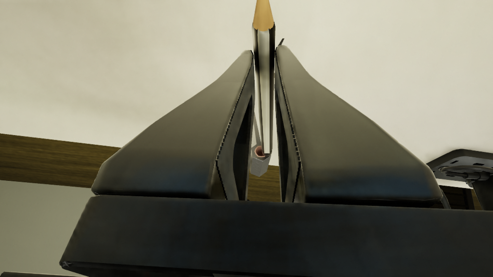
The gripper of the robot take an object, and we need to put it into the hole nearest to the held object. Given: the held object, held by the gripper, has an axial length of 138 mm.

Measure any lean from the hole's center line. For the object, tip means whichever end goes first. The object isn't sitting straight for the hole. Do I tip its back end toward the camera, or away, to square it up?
Away
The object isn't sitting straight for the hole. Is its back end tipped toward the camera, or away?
Toward
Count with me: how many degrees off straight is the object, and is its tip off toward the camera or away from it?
7.5 degrees, away from the camera.
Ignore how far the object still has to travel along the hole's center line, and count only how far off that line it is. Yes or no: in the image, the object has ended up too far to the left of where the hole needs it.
No
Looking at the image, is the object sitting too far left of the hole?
No
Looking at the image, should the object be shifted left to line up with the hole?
Yes
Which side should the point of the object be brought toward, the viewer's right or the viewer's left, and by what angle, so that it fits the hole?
The viewer's left, 5.6°
